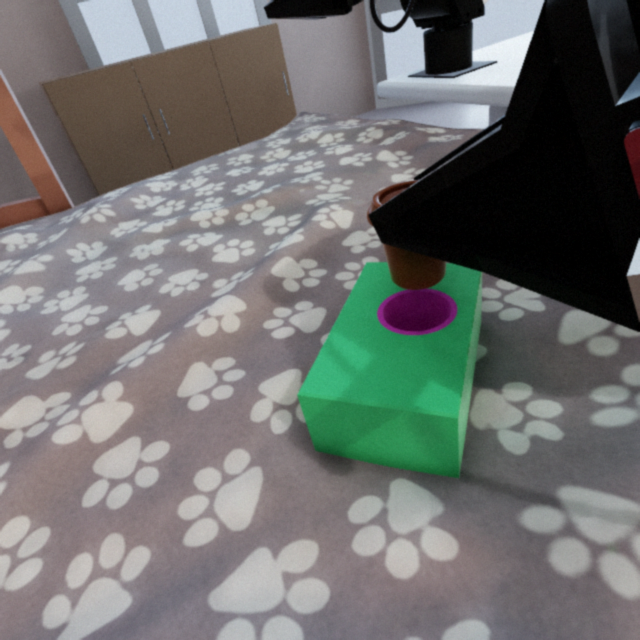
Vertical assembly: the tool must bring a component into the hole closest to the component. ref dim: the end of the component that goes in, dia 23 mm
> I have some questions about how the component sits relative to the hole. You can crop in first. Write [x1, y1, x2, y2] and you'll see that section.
[350, 220, 470, 340]
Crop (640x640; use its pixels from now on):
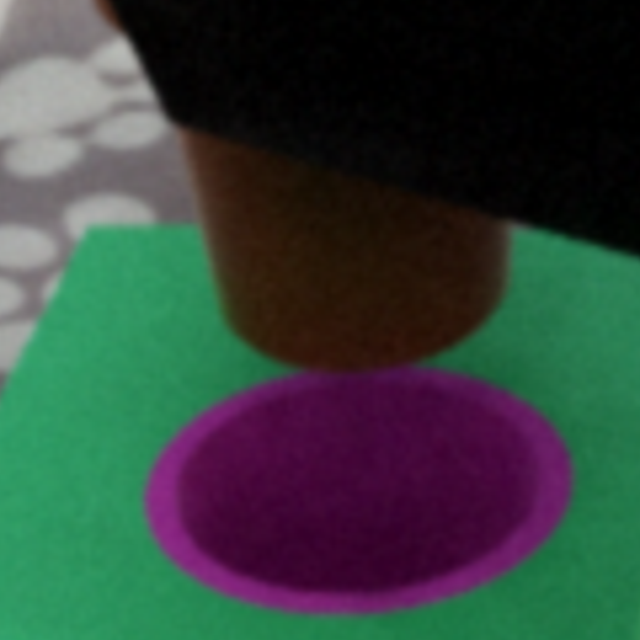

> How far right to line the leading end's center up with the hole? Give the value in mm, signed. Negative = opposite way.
-1.6

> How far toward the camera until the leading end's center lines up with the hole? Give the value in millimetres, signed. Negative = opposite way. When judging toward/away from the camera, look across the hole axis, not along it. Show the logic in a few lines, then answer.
Leading end at (364, 305), hole at (354, 481)
Gap along the axis ≈ 7.9 mm
Pushed straight in, it lands at (371, 397)
Its miss has a component of 81.6 px away from the camera
Scale that way ≈ 8.24 px/mm
Offset = 81.6 / 8.24 = 9.9 mm
Answer: 9.9

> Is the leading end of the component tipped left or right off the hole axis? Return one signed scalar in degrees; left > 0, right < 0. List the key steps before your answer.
Leading end at (364, 305)
10 mm back along its center line: (352, 177)
If it were straight, that would be at (354, 179)
The difference has a component of 2.3 px left
At about 15.2 px/mm, that's 2.3 / 15.2 = 0.2 mm
Its upper end leans asin(0.2 / 10) = 1° that way, so its leading end points right
Answer: -1

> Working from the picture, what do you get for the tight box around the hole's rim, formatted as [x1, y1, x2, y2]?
[175, 380, 539, 593]

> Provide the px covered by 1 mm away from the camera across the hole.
8.6

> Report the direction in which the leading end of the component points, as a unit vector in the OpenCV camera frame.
[0.21, 0.80, 0.56]

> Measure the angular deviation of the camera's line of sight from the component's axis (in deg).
59°

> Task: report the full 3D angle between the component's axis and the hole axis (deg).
2°
